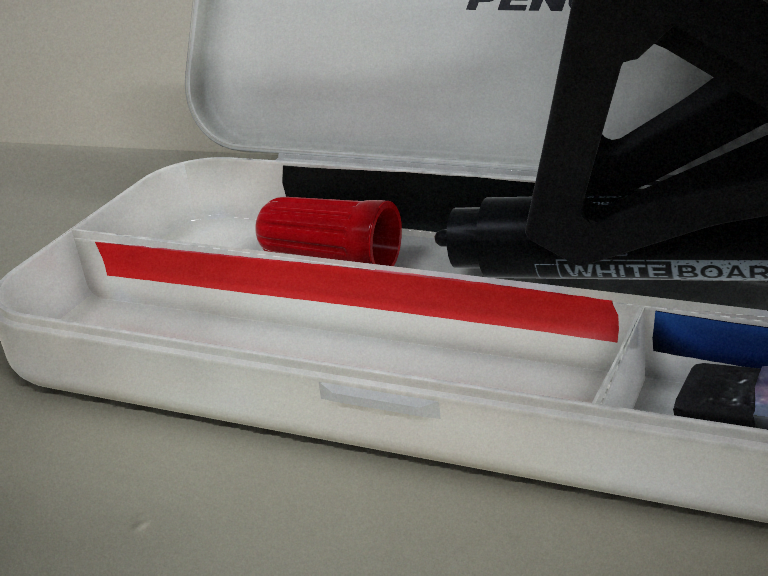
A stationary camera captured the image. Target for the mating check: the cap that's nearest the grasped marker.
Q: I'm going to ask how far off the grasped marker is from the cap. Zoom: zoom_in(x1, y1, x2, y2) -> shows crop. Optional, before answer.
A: zoom_in(350, 140, 550, 340)
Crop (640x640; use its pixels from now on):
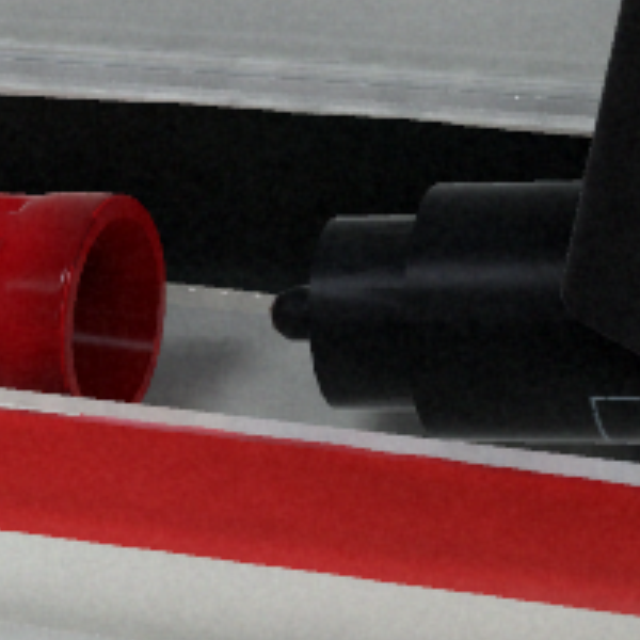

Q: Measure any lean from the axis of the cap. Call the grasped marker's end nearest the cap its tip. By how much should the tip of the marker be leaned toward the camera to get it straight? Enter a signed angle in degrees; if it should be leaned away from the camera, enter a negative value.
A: -3.3°

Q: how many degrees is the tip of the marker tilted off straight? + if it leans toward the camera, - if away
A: +3.3°

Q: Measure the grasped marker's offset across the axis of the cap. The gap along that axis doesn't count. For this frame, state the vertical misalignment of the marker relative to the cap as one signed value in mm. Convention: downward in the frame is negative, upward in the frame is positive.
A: +1 mm

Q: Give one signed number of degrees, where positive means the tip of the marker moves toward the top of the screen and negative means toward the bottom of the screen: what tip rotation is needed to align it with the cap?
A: 5.9

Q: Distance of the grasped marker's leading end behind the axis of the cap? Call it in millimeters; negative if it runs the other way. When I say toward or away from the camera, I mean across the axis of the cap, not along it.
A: -2
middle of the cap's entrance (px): (116, 317)
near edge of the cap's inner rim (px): (72, 313)
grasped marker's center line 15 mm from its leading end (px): (474, 313)
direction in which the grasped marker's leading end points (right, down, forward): [-0.93, -0.01, 0.36]
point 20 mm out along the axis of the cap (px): (369, 344)
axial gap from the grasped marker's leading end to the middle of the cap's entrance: 13 mm
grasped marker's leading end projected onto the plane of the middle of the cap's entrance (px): (108, 297)
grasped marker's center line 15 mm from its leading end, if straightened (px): (469, 334)
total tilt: 6.8°
